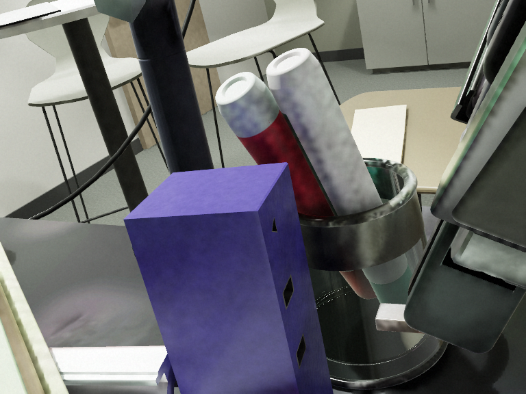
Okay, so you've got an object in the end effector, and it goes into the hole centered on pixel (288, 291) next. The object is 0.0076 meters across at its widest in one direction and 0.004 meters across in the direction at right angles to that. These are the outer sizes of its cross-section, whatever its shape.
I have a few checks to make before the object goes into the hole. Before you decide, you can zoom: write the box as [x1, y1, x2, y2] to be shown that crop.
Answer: [260, 210, 420, 370]
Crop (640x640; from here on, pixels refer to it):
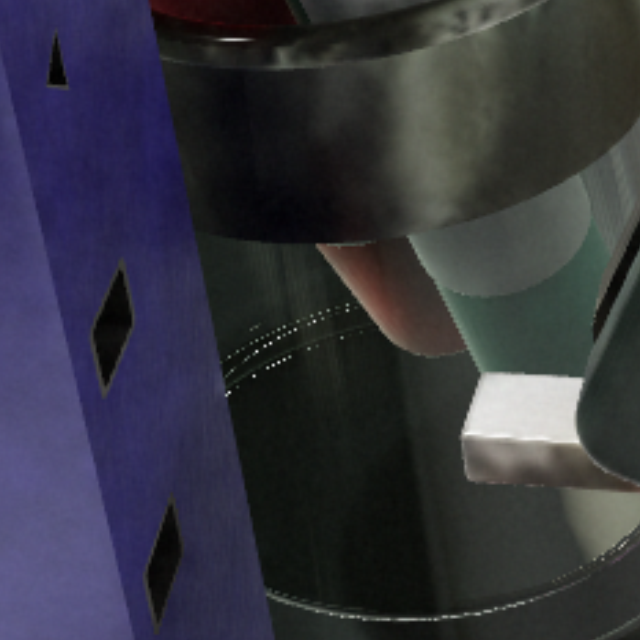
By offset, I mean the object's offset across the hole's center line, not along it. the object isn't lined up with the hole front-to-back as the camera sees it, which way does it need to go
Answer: forward, toward the camera
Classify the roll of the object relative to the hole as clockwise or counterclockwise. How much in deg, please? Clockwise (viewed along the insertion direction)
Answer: counterclockwise, 0.1°
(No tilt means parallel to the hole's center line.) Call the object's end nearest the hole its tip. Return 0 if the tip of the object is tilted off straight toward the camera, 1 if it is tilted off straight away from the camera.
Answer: 1
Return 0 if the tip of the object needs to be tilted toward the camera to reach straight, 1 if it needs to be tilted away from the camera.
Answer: 0
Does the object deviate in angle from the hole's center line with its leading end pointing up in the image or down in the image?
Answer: up
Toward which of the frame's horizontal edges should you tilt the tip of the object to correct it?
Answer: Toward the bottom edge
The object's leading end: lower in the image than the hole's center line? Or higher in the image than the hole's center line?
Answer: lower
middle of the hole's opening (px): (113,326)
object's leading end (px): (472,425)
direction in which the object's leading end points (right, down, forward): [-0.92, 0.02, 0.40]
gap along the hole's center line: 23.2 mm
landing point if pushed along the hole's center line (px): (141,424)
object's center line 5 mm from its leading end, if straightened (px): (548,425)
